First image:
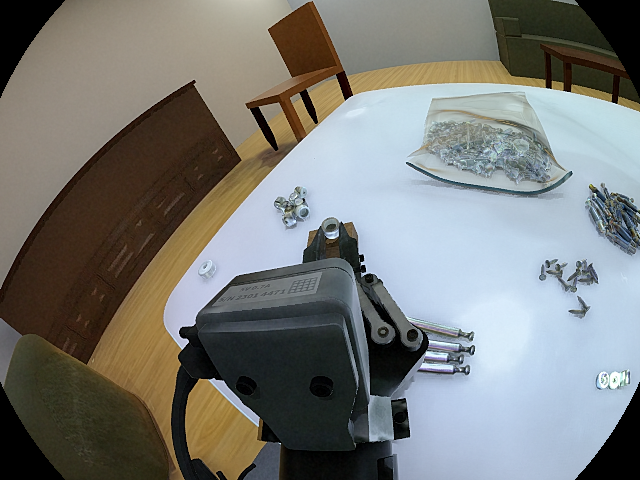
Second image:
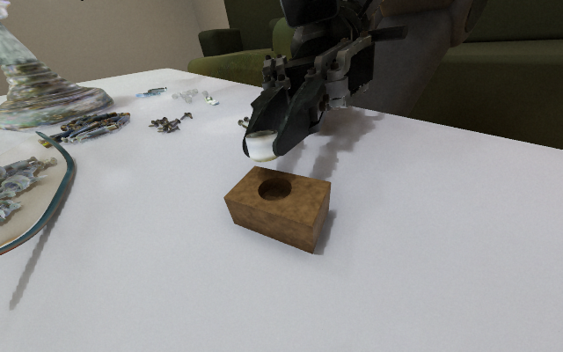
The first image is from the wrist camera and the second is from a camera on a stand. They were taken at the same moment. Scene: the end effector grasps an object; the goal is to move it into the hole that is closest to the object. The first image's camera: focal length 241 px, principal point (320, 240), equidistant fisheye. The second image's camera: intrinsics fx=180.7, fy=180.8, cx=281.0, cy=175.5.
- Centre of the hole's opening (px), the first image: (330, 236)
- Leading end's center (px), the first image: (333, 232)
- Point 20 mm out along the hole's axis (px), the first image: (322, 221)
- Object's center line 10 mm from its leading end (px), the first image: (330, 225)
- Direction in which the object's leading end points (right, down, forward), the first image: [0.25, 0.52, 0.82]
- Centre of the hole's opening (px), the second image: (274, 188)
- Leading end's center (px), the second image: (266, 158)
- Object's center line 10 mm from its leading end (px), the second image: (262, 137)
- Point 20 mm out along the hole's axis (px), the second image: (268, 151)
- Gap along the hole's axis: 11.1 mm
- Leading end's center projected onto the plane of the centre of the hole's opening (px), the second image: (269, 176)
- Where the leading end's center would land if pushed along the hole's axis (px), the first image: (337, 241)
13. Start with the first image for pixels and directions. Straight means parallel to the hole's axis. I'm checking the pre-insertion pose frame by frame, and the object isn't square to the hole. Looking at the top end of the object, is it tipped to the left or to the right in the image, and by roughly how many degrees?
To the right, about 4°
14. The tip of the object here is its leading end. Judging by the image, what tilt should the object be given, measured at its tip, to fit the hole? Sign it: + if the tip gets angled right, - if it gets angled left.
4°
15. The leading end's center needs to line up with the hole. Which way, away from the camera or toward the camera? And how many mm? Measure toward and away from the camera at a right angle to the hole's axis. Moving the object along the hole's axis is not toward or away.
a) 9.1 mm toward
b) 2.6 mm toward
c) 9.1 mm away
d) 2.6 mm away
c
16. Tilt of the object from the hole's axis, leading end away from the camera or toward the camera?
Away
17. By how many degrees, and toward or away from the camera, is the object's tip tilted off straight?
13 degrees, away from the camera.
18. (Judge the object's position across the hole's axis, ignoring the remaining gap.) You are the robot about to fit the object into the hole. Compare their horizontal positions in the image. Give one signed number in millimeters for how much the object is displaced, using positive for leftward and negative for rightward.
-3.6 mm
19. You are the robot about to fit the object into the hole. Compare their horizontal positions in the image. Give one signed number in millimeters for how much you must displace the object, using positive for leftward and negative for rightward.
+3.6 mm
